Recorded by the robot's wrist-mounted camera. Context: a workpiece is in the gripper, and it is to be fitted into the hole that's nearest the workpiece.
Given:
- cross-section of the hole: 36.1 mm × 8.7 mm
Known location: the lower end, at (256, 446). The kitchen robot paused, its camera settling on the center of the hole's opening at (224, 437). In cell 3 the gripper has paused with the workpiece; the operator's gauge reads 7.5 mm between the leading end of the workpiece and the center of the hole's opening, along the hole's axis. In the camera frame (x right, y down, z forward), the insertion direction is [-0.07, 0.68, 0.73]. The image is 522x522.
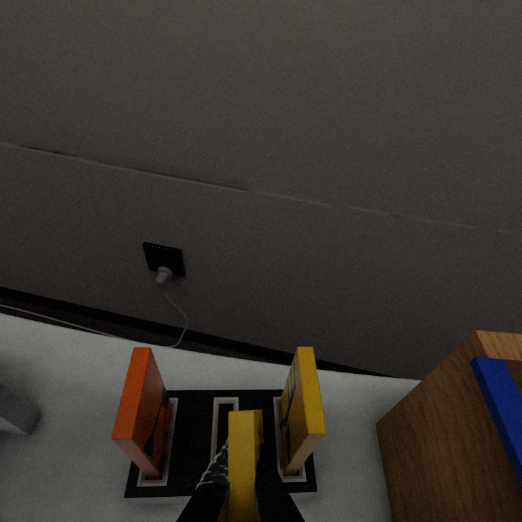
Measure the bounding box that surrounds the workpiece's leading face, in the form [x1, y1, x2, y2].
[249, 409, 264, 487]
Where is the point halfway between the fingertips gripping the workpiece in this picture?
(246, 461)
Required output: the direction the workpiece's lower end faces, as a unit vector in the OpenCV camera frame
[0.03, 0.41, 0.91]
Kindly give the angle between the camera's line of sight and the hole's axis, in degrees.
14.3°
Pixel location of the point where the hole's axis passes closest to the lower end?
(224, 433)
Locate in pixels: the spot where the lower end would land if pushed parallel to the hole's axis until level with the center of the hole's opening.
(255, 450)
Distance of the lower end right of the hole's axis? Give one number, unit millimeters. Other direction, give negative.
16.4
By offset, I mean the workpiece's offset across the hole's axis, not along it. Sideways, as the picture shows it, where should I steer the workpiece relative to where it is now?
Further left
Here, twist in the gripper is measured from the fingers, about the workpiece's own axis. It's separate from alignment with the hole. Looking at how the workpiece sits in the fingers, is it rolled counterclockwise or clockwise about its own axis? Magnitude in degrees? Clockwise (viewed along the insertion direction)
counterclockwise, 0.7°
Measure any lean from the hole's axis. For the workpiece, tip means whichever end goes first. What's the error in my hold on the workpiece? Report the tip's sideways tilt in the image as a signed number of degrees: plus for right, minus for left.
5.6°
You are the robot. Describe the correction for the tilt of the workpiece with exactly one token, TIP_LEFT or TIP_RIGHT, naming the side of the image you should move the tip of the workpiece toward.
TIP_LEFT
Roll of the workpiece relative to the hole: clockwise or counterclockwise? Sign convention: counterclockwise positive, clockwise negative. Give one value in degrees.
0.0
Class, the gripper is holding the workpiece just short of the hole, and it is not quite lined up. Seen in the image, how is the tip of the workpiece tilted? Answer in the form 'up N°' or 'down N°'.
up 18.3°
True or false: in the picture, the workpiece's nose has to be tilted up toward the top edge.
False
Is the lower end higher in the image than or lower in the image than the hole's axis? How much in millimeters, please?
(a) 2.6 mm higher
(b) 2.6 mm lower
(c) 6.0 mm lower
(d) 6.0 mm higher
c
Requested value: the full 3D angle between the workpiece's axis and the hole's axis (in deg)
19.2°
